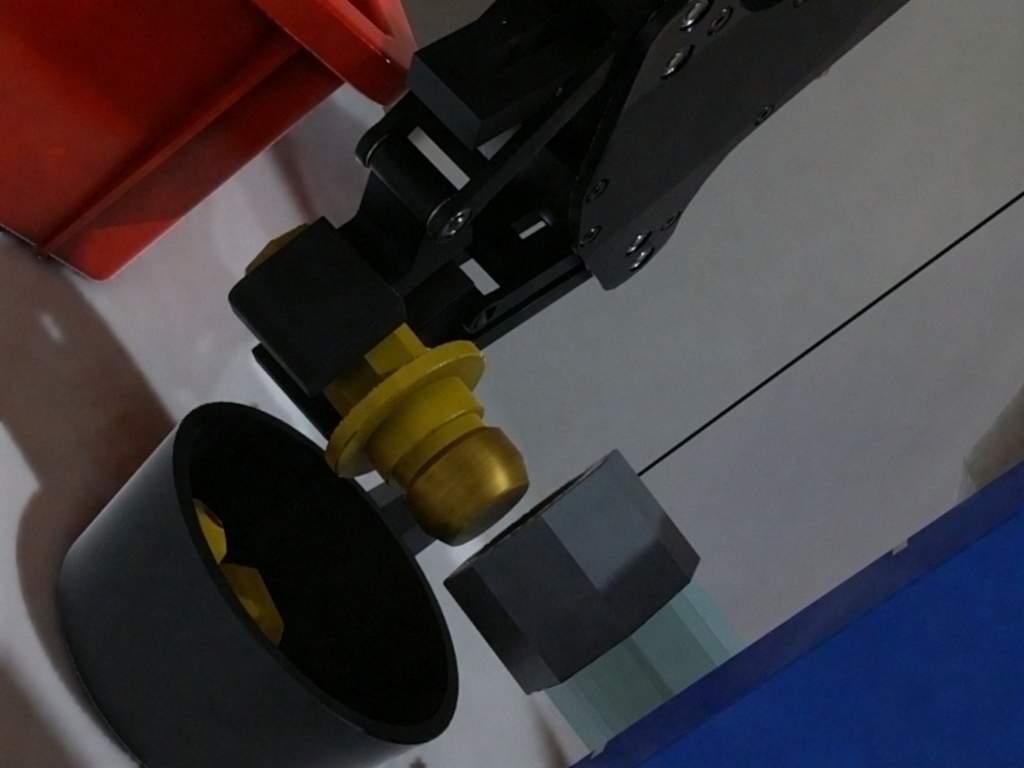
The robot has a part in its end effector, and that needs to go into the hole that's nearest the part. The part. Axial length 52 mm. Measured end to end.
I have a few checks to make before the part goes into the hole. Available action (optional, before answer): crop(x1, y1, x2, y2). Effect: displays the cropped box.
crop(230, 300, 630, 700)
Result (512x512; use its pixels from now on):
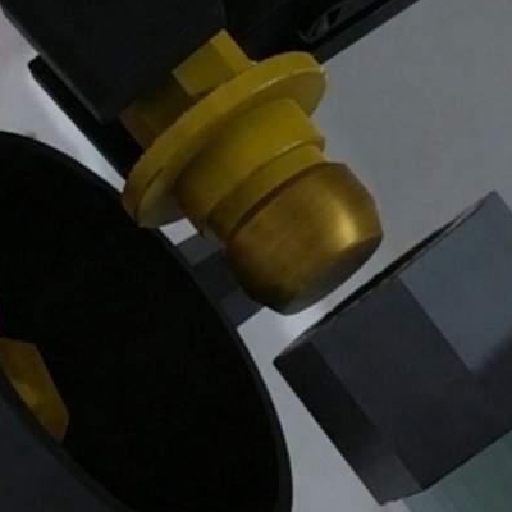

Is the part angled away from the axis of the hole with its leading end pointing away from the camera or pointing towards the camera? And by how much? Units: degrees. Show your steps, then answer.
If it were straight, the part would be seen about 88° from end-on
It's seen about 102° from end-on
Its back end leans 102 - 88 = 14° away from the camera, so its leading end points towards the camera
Final answer: 14° towards

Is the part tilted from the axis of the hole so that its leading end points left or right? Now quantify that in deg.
2° right
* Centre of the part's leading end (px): (334,275)
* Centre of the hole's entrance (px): (383,274)
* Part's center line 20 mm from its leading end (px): (228,144)
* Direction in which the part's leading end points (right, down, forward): [0.62, 0.74, -0.26]
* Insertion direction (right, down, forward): [0.61, 0.80, -0.03]
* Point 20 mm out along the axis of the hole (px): (274,131)
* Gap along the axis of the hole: 3.1 mm
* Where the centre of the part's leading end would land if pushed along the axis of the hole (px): (350,297)
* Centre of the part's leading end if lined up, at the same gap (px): (366,252)
